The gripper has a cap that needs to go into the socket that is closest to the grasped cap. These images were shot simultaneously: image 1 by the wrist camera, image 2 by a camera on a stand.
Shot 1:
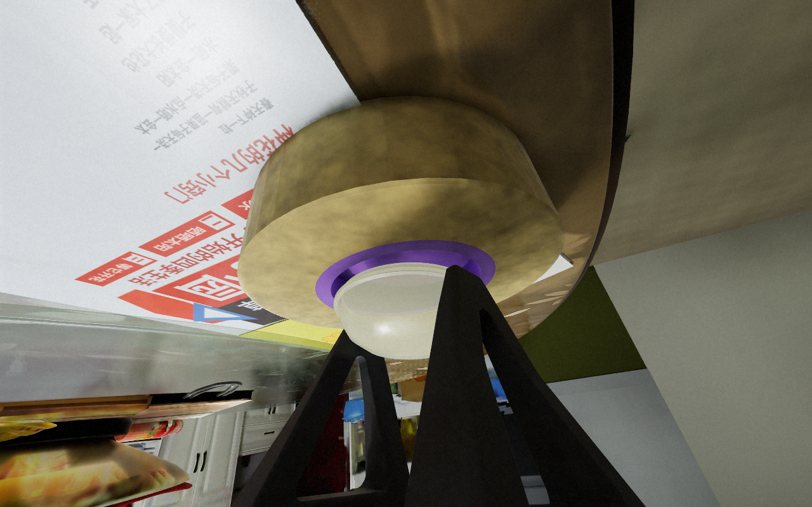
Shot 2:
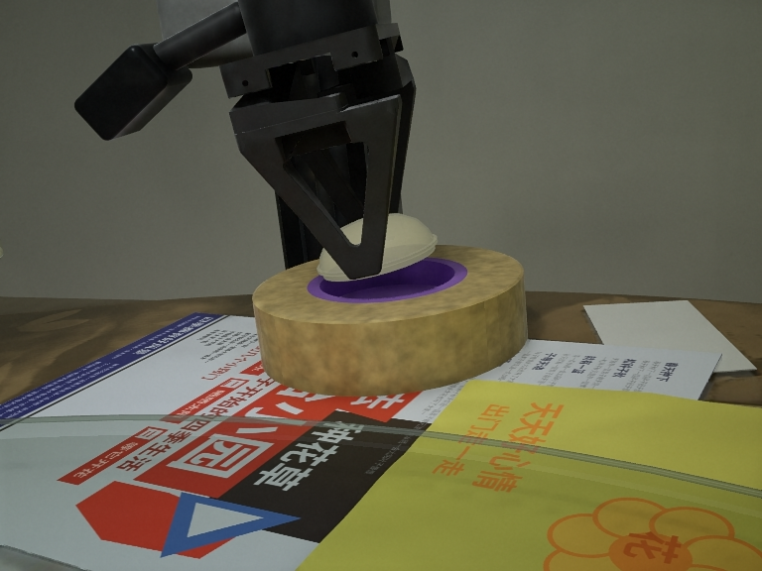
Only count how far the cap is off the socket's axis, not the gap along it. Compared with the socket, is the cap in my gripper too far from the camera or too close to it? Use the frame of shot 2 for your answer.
It's too far from the camera.

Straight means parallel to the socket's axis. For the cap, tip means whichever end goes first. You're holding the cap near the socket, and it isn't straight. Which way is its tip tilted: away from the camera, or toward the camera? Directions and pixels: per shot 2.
toward

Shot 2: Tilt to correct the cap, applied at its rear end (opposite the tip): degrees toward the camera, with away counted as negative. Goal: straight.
2°

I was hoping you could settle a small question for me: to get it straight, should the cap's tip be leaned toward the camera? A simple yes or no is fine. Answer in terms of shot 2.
No

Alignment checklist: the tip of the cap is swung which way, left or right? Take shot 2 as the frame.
right

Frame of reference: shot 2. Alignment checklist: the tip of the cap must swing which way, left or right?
left

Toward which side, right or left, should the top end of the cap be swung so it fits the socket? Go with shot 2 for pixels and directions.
right

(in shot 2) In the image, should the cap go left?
No
